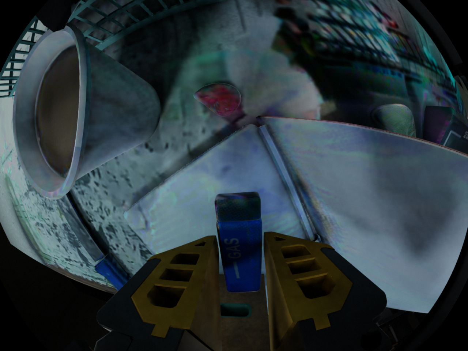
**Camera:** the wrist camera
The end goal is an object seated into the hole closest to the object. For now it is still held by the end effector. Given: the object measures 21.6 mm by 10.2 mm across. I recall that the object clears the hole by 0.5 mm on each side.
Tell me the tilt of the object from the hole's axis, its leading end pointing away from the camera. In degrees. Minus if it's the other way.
0
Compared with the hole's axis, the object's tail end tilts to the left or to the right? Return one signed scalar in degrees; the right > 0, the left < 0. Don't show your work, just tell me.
-1
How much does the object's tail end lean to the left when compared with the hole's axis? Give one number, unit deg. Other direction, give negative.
1
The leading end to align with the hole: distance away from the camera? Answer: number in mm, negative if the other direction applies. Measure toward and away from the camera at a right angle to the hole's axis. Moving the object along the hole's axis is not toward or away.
-1.7
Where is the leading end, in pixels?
(243, 287)
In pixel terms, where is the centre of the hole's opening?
(233, 310)
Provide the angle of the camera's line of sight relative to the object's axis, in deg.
36 deg
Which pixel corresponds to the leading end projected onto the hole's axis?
(231, 290)
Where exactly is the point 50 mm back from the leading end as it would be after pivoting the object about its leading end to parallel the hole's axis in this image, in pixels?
(241, 226)
